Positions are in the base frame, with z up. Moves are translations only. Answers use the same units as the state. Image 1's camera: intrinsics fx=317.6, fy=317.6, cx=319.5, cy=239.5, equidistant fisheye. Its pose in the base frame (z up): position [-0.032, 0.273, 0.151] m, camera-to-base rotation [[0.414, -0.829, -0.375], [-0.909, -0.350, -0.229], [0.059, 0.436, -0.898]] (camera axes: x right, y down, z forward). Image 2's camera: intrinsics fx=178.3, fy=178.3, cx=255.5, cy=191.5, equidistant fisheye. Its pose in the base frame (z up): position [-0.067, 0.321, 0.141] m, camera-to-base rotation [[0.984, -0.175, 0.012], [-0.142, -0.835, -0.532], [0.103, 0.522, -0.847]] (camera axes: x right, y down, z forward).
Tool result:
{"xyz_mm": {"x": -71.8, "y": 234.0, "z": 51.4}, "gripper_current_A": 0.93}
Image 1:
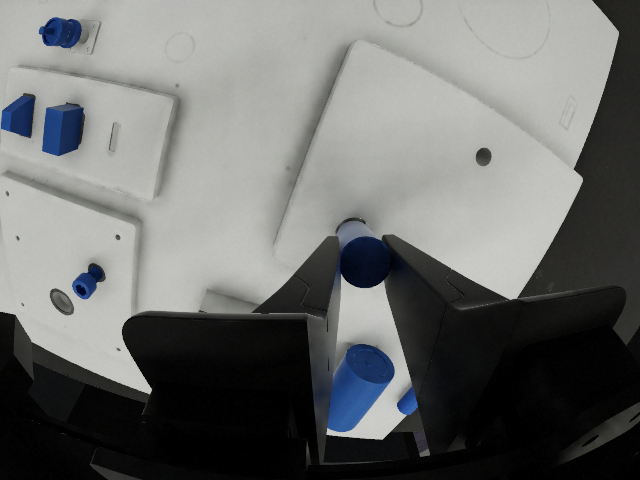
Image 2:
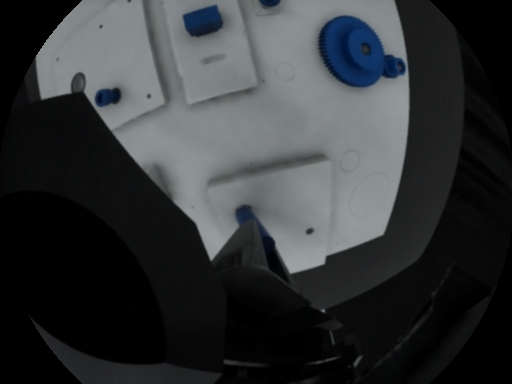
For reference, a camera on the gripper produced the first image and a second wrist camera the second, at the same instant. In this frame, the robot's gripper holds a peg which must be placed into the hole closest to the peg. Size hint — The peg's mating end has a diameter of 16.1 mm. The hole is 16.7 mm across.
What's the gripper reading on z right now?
51.4

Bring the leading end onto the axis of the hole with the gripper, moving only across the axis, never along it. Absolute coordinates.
{"x": -71.5, "y": 233.9, "z": 51.4}

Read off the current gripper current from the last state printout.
0.93 A
